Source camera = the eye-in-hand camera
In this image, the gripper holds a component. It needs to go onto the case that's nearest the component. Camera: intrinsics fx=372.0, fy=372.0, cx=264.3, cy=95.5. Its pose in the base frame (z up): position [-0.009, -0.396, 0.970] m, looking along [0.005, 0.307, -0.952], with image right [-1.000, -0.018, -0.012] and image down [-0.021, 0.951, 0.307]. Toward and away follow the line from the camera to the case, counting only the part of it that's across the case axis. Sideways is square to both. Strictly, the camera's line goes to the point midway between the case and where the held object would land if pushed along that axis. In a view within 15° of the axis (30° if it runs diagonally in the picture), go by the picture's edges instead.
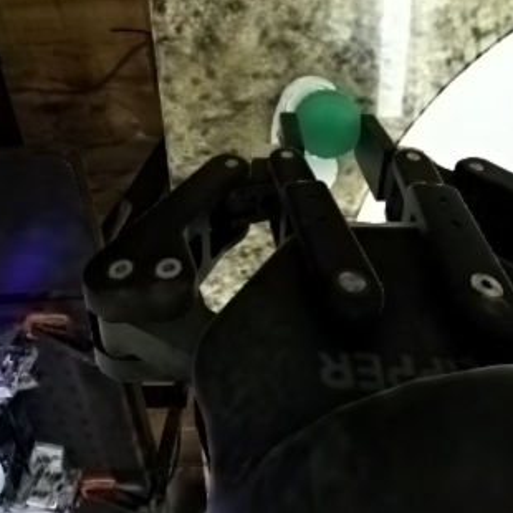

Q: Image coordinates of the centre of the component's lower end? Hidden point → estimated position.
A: (325, 122)
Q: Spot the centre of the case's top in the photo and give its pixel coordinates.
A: (311, 111)
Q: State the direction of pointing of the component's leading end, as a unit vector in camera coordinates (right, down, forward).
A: [0.04, -0.21, 0.98]
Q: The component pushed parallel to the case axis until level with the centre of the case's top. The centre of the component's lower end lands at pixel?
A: (323, 117)
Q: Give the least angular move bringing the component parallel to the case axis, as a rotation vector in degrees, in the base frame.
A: [-6, -2, 0]
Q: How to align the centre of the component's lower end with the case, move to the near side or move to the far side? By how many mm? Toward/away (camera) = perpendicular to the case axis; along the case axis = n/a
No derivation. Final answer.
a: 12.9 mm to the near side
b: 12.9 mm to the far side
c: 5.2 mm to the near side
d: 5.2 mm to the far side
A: c
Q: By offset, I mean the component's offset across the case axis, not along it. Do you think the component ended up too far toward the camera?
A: No
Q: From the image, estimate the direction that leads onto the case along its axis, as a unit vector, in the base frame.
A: [0.00, 0.00, -1.00]
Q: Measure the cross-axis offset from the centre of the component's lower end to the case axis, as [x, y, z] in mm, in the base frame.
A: [5.9, -3.2, 0.0]
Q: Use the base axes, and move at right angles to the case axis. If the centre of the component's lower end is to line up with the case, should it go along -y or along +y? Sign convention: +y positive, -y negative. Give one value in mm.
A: -3.2
